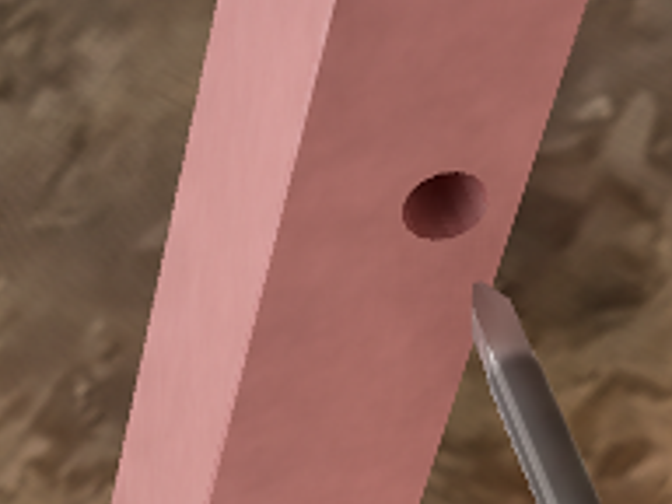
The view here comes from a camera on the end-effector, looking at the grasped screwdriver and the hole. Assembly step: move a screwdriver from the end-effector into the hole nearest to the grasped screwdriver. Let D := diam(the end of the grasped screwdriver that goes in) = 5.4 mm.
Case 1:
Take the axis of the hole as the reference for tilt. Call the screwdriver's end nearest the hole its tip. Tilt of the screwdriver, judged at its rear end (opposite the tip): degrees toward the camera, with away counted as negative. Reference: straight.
4.8°

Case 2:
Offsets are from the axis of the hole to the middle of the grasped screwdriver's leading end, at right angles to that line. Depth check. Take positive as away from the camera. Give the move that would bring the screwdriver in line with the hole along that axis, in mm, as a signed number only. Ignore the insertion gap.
-3.2

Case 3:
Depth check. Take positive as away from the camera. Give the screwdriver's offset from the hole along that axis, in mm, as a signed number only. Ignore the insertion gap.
+3.2
